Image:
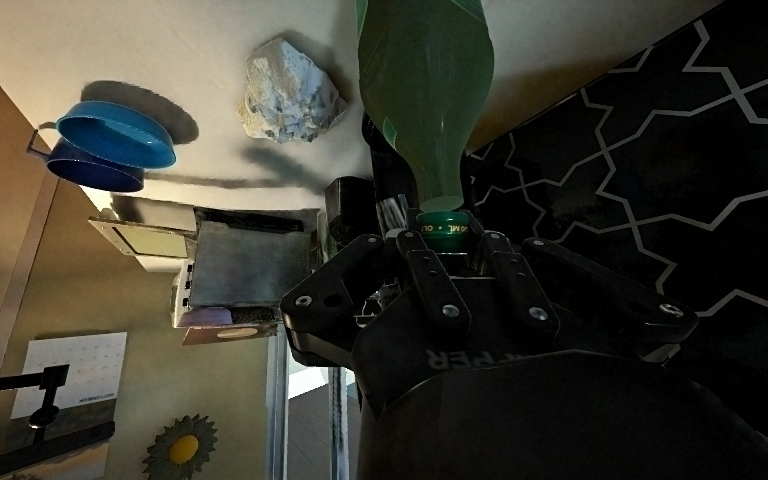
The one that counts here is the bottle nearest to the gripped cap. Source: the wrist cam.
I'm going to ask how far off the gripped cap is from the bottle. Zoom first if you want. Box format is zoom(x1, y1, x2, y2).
zoom(390, 180, 490, 280)
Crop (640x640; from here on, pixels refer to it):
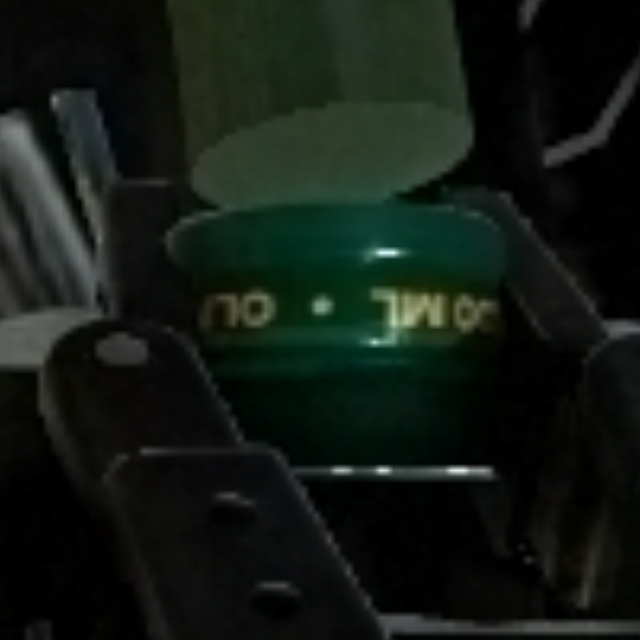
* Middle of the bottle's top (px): (329, 161)
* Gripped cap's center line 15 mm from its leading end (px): (329, 387)
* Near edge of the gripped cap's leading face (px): (321, 197)
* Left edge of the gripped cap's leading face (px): (165, 231)
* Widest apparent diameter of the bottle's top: 288 px
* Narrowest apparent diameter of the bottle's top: 103 px
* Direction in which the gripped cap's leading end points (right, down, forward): [0.02, -1.00, 0.07]
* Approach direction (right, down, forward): [-0.07, -0.96, 0.27]
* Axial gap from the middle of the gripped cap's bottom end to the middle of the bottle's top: 3.9 mm
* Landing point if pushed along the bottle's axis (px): (325, 189)
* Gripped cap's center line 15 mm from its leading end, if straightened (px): (352, 381)
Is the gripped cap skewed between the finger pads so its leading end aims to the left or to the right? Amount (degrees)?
0°
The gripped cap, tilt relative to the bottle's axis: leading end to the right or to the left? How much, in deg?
8° right
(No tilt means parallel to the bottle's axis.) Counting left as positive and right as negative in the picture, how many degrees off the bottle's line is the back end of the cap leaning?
8°
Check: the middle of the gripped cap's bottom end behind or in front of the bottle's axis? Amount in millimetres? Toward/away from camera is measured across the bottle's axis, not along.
6.8 mm behind
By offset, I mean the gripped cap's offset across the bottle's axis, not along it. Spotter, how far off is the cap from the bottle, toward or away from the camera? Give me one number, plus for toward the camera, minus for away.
-6.8 mm
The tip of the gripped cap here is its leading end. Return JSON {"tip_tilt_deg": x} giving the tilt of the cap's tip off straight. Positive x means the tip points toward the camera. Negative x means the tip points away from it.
{"tip_tilt_deg": 10}
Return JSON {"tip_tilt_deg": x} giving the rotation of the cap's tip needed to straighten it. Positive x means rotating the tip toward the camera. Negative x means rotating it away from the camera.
{"tip_tilt_deg": -10}
